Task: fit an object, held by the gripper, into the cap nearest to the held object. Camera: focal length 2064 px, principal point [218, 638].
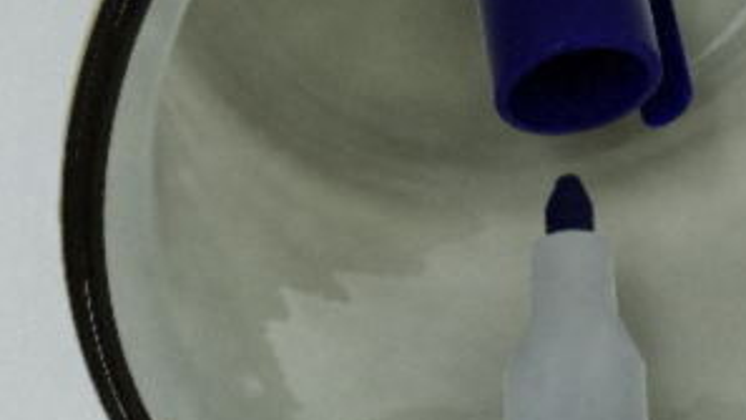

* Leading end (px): [568, 174]
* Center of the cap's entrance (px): [578, 89]
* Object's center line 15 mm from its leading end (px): [572, 324]
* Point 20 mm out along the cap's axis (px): [614, 281]

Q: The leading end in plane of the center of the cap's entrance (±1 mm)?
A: No
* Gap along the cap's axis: 0.008 m
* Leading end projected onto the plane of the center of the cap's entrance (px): [553, 95]
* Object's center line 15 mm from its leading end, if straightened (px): [594, 320]

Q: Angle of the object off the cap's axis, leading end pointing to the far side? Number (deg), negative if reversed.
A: -0.3

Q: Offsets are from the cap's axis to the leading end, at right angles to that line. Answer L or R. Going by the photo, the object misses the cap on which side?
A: L

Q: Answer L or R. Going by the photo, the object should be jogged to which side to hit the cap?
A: R

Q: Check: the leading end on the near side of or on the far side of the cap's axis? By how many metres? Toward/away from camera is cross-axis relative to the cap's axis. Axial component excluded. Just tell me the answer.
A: 0.000 m

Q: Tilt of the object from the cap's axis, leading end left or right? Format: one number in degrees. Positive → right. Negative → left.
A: 7.6

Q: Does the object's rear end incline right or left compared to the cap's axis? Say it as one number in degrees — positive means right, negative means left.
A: -7.6
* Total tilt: 7.6°
